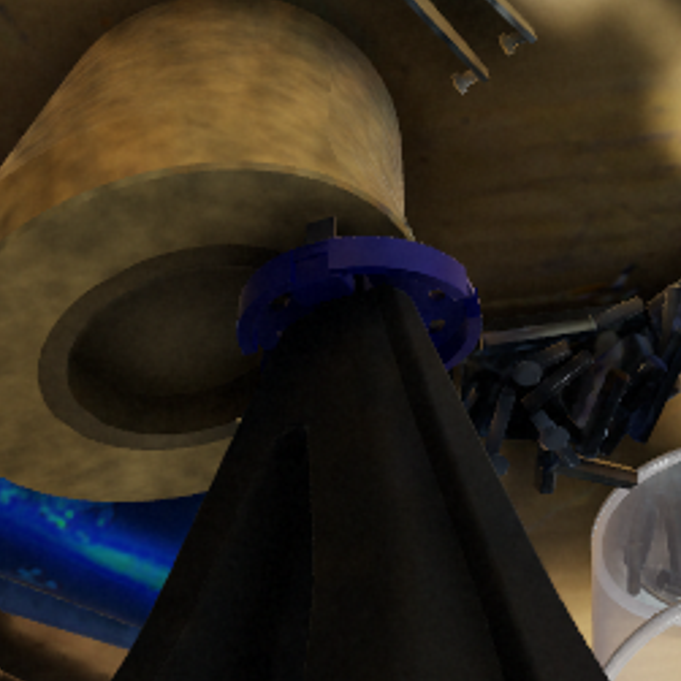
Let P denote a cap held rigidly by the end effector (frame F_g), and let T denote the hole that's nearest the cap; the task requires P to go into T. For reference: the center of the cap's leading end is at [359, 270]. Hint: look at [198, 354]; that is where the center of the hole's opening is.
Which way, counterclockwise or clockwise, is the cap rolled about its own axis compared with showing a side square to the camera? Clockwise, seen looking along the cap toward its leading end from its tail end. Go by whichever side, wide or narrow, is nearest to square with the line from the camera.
counterclockwise

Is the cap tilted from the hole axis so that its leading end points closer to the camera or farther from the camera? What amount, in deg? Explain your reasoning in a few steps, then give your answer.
If it were straight, the cap would be seen about 49° from end-on
It's seen about 56° from end-on
Its tail end leans 56 - 49 = 7° farther from the camera, so its leading end points closer to the camera
Answer: 7° closer

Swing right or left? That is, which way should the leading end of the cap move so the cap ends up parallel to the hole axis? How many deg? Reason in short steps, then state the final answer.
Leading end at [359, 270]
10 mm back along its center line: [360, 345]
If it were straight, that would be at [383, 334]
The difference has a component of 24.1 px left
At about 9.12 px/mm, that's 24.1 / 9.12 = 2.6 mm
Its tail end leans asin(2.6 / 10) = 15° that way, so its leading end points right
Answer: 15° left

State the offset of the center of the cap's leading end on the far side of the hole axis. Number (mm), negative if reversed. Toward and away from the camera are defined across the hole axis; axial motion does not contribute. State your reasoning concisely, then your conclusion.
Leading end at [359, 270], hole at [198, 354]
Gap along the axis ≈ 1.6 mm
Pushed straight in, it lands at [355, 260]
Its miss has a component of 43.3 px closer to the camera
Scale that way ≈ 5.53 px/mm
Offset = 43.3 / 5.53 = 7.8 mm
Answer: -7.8

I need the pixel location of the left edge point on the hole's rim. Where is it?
[72, 395]

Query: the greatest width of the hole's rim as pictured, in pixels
259

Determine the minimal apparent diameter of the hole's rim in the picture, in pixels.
160

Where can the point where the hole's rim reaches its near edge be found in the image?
[167, 273]

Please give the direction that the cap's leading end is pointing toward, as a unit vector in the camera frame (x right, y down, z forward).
[-0.07, -0.72, 0.69]

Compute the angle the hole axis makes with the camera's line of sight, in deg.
51
